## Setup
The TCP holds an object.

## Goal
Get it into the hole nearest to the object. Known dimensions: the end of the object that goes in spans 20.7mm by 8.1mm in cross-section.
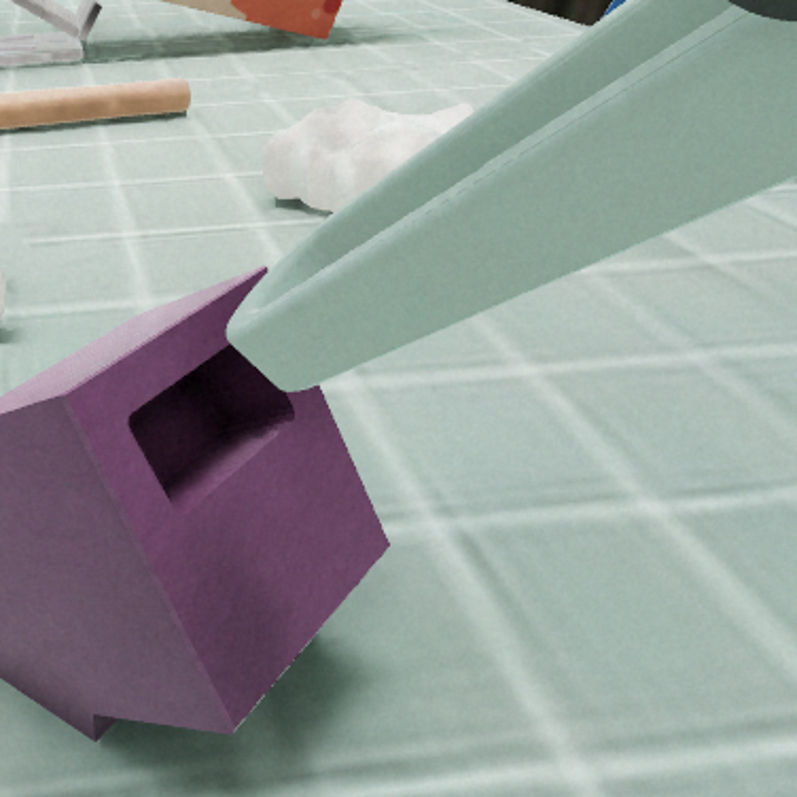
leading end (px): (270, 324)
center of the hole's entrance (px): (218, 417)
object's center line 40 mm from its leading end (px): (653, 101)
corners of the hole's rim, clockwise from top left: (125, 417), (255, 325), (297, 417), (176, 522)
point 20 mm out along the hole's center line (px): (367, 383)
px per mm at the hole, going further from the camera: 6.0
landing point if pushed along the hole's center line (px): (185, 351)
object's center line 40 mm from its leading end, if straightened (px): (728, 178)

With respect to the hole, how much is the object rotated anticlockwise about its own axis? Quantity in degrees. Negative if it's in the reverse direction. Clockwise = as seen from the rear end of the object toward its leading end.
14

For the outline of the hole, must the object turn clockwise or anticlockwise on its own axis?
clockwise

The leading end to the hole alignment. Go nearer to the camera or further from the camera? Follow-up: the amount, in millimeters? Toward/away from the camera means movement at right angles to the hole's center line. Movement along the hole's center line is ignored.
further, 2.4 mm

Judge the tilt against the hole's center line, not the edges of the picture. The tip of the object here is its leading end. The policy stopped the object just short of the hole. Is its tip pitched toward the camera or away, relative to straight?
Its tip is pitched away from the camera.

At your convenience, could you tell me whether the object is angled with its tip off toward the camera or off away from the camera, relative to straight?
Away

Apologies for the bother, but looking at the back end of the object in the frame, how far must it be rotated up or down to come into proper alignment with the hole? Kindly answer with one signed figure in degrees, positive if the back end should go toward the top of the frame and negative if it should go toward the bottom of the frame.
-8°
